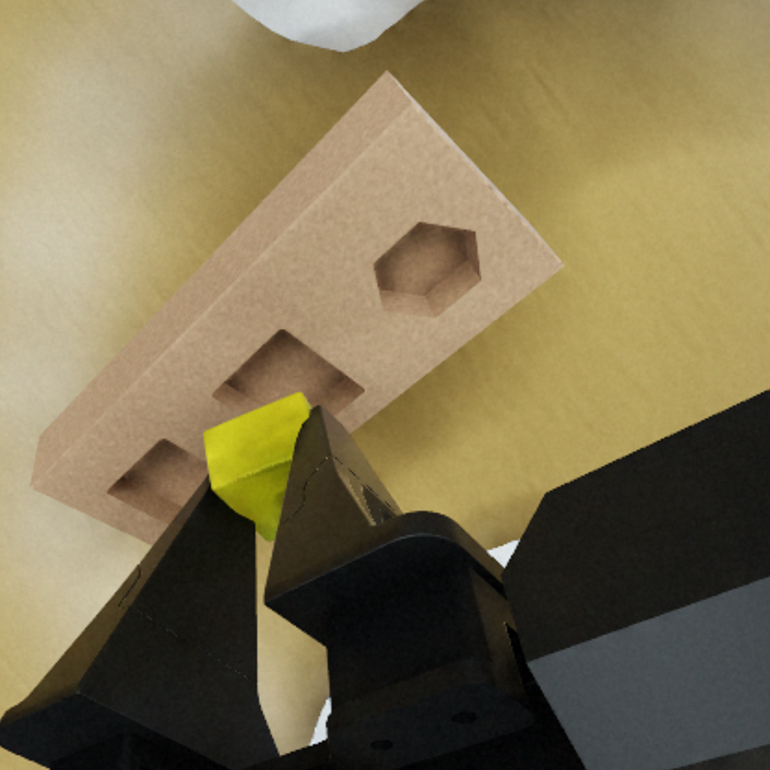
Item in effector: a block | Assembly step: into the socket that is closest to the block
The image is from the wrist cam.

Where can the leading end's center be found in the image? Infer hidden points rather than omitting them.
(276, 442)
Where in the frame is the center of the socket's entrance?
(288, 392)
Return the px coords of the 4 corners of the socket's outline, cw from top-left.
(208, 395), (281, 327), (367, 389), (294, 448)
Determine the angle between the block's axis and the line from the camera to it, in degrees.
54
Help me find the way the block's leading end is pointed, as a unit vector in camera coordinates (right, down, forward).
[-0.11, -0.75, 0.65]
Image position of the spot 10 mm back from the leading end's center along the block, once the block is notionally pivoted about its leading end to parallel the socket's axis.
(281, 470)
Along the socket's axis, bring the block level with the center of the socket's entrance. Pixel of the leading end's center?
(268, 395)
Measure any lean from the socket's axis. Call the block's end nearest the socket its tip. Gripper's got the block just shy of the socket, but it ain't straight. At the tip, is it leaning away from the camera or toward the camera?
Toward
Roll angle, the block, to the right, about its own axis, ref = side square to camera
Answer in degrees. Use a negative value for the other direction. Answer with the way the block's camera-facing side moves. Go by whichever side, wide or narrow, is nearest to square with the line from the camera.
-18
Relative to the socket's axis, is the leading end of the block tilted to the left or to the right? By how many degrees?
0°
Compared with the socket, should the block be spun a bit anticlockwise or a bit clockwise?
anticlockwise
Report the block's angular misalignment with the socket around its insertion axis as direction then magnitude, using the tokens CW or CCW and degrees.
CW 20
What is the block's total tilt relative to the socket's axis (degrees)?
9
